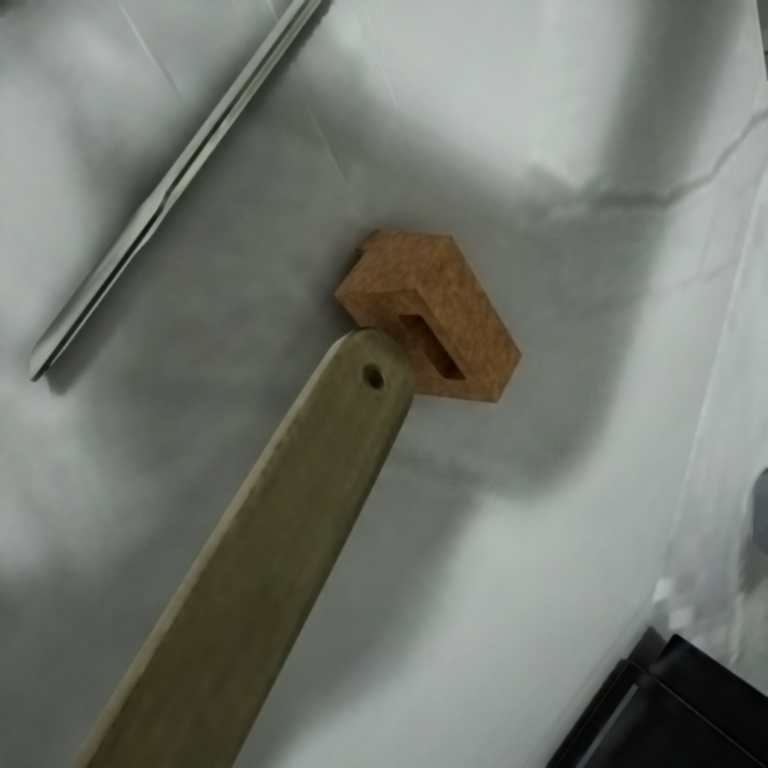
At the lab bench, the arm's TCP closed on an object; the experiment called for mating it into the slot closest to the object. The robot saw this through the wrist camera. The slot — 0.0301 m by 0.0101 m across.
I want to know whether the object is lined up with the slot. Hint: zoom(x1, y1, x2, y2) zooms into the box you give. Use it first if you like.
zoom(160, 180, 590, 610)
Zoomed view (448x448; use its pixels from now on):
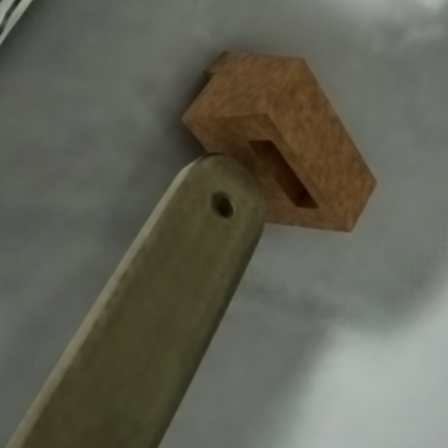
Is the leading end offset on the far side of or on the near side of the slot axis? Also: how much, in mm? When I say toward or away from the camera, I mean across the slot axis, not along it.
4 mm to the far side
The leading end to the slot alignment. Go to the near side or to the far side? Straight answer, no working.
Near side
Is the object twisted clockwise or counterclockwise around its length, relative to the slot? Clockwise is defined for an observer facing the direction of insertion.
Counterclockwise
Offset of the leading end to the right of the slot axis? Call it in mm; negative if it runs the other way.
-12
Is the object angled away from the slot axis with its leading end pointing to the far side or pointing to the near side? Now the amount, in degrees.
20° to the far side
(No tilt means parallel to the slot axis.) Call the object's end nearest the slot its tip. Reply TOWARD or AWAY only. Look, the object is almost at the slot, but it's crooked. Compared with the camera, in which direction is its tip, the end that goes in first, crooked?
AWAY
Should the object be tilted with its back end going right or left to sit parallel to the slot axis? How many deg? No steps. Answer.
4° left
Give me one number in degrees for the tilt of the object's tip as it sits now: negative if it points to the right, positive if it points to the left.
+4°
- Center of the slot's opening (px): [284, 176]
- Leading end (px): [237, 173]
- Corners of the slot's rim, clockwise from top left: [245, 140], [271, 139], [320, 209], [295, 207]
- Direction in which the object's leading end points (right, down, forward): [0.34, -0.65, 0.68]
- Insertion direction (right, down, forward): [0.50, -0.77, 0.39]
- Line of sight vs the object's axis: 44°
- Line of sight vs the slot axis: 61°
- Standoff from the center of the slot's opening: 5 mm
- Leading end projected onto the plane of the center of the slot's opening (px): [246, 159]
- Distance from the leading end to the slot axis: 13 mm
